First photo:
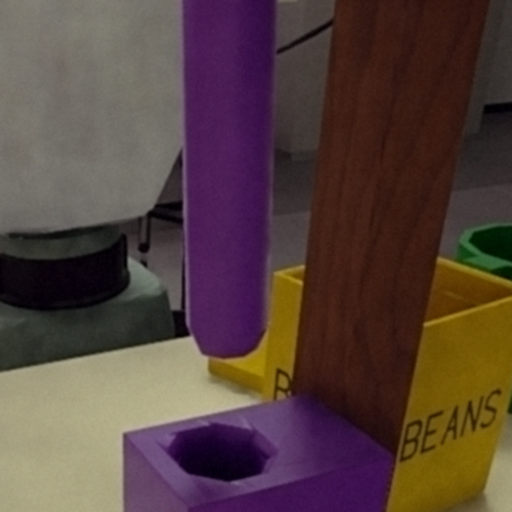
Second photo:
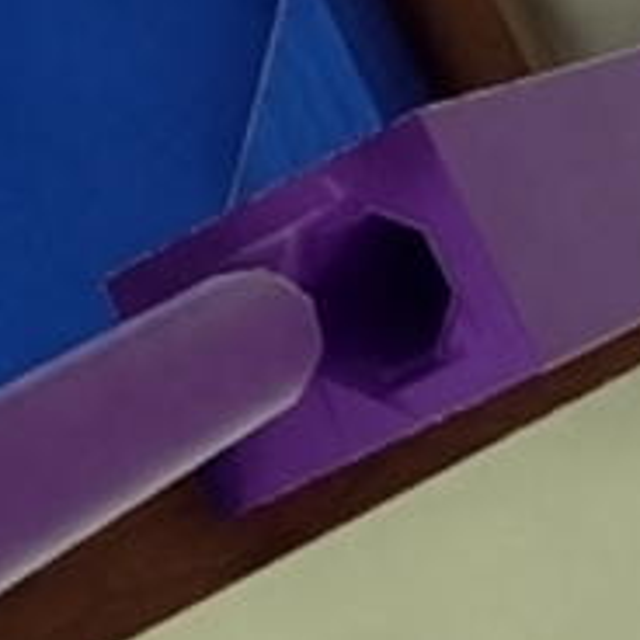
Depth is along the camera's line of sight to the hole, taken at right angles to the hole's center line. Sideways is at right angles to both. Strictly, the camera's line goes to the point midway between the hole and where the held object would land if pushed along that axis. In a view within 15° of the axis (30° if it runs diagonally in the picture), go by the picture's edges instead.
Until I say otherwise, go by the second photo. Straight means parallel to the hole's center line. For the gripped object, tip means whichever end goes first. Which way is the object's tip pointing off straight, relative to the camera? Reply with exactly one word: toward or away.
away

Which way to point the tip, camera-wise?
Toward the camera.

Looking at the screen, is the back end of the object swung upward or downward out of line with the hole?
downward

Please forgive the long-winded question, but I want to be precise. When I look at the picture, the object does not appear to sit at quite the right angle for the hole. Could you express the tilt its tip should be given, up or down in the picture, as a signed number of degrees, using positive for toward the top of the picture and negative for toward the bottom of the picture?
-4°

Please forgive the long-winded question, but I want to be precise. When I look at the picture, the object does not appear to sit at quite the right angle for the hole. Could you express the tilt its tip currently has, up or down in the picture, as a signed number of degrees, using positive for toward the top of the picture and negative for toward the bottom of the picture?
+4°
